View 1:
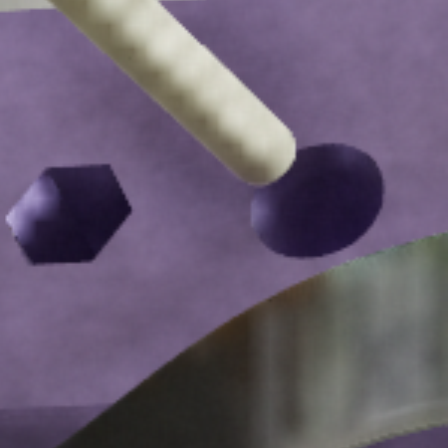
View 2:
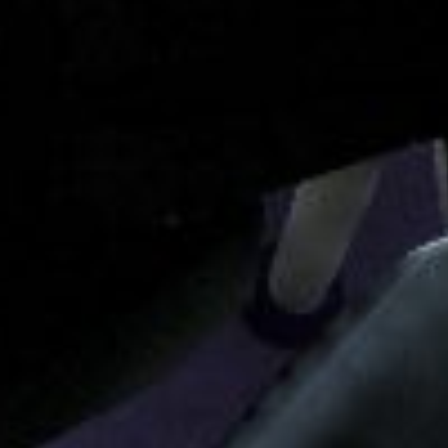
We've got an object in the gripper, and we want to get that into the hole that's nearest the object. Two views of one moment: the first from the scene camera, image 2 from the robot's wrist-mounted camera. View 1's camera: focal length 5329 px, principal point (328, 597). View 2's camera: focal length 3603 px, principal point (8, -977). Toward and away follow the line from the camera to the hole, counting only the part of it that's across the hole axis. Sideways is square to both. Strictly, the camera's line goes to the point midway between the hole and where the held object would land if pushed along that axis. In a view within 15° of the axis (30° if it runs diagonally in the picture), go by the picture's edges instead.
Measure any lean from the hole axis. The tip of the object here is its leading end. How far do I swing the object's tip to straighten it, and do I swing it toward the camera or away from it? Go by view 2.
21°, toward the camera
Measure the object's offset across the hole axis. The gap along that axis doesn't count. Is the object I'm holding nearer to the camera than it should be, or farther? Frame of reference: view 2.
It's nearer than it should be.
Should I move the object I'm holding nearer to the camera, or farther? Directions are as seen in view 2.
I should move it farther.
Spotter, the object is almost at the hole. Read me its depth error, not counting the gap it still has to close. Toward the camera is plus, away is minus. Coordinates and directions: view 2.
+2.0 mm
